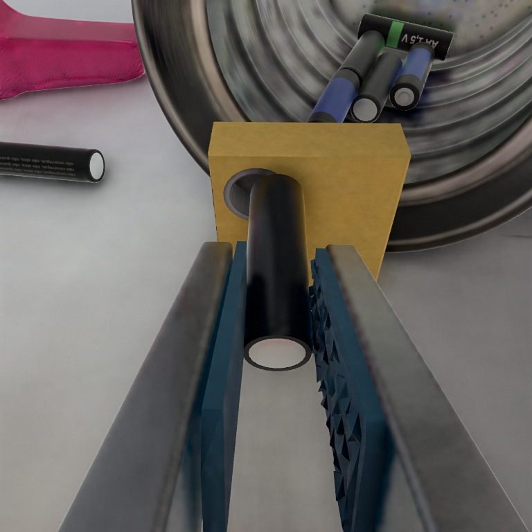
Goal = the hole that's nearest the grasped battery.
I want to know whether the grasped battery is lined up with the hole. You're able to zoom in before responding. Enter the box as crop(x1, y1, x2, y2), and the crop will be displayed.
crop(130, 70, 430, 370)
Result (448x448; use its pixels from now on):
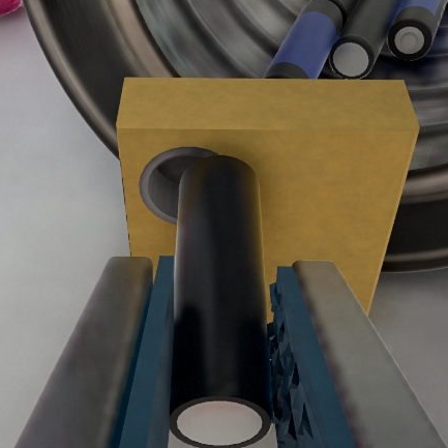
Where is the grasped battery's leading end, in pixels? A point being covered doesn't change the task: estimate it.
(219, 180)
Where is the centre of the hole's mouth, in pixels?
(190, 188)
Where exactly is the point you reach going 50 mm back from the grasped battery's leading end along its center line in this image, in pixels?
(219, 421)
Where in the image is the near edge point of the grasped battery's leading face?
(220, 149)
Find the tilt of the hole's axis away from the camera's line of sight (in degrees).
39 degrees
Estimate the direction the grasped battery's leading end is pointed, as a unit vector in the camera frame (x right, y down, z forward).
[0.02, -0.74, 0.67]
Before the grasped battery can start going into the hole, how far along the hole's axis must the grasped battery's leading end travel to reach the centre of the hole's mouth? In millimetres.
1.0 mm
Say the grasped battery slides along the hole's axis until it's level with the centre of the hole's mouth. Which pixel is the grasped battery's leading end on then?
(219, 177)
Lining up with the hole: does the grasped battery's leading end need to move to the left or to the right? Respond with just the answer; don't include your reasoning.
Left
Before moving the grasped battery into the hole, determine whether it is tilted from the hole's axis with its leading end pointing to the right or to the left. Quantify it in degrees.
0 degrees
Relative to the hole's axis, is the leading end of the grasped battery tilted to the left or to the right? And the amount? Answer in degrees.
0 degrees
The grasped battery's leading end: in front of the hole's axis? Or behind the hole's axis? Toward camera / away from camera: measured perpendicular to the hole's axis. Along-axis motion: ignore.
In front
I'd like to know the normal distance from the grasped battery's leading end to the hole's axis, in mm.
6.0 mm
